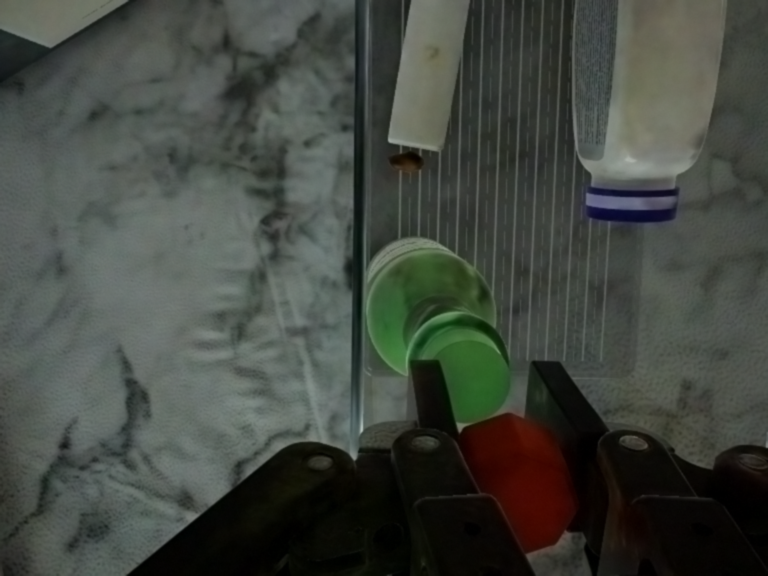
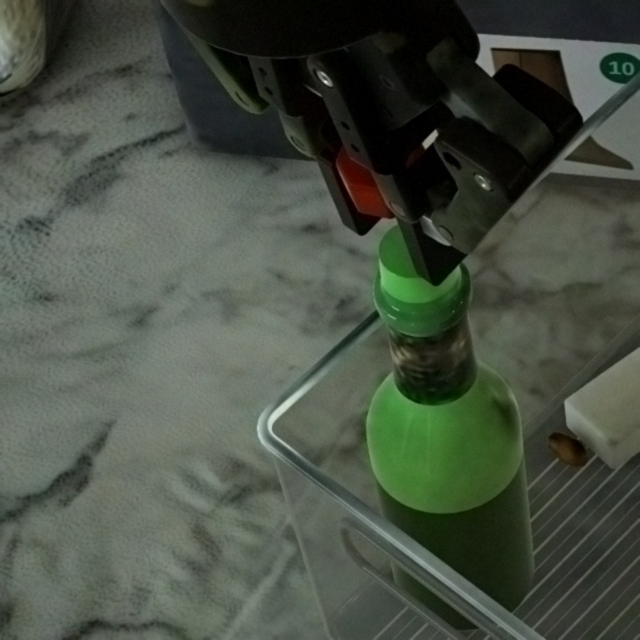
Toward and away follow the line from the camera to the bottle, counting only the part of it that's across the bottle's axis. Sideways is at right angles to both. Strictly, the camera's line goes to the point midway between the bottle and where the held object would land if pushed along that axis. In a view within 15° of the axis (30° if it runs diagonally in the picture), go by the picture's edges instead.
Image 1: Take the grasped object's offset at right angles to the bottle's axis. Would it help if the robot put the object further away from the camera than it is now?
No
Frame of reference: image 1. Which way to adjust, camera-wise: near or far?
Near.
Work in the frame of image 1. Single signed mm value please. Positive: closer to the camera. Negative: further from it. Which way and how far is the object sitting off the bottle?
-6.8
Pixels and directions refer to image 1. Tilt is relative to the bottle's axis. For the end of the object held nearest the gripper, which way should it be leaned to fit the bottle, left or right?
right
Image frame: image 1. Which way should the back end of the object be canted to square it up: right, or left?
It should be canted right.
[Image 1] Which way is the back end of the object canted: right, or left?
It's canted left.
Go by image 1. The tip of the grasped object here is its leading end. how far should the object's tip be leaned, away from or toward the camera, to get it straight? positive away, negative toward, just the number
+9°
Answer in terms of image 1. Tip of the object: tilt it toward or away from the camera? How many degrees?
Away, 9°
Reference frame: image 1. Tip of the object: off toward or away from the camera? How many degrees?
Toward, 9°
